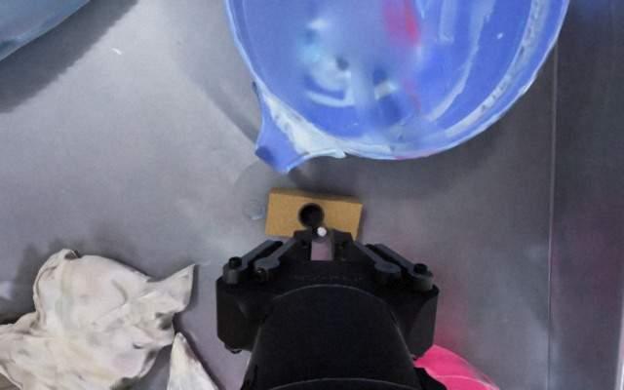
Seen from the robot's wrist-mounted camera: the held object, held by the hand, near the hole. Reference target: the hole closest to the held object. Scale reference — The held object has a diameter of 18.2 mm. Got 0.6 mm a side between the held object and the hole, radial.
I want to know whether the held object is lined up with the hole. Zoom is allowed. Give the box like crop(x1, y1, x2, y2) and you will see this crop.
crop(260, 180, 360, 280)
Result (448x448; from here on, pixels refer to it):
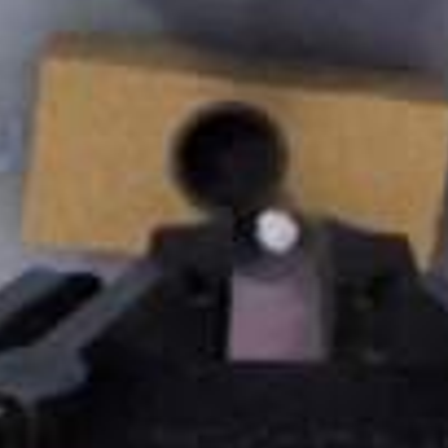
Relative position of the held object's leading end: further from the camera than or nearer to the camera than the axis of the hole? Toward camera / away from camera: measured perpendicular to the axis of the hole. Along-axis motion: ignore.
further
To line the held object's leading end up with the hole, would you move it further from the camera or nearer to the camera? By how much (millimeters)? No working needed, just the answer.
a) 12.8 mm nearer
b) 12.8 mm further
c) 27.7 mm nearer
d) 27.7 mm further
a
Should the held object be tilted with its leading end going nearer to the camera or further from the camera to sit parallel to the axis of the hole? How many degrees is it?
nearer, 22°
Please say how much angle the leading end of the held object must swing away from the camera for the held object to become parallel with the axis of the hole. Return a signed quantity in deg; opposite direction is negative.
-22
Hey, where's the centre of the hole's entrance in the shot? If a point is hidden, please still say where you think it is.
(229, 160)
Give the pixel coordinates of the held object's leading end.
(271, 235)
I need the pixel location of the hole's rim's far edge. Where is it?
(243, 205)
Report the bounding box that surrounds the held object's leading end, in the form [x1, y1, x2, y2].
[222, 187, 319, 284]
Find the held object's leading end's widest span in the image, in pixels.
97 px
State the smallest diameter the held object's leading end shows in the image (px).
96 px
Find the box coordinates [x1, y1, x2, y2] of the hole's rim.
[179, 111, 278, 207]
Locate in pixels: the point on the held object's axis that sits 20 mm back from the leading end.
(275, 232)
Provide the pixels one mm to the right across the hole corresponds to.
5.1
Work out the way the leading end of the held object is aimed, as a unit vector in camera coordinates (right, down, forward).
[-0.01, 0.16, 0.99]
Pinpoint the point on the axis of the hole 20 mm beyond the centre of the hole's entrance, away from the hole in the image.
(238, 191)
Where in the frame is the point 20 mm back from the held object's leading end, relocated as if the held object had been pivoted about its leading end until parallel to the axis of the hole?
(284, 274)
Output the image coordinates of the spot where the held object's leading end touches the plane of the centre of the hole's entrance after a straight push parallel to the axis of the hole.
(264, 214)
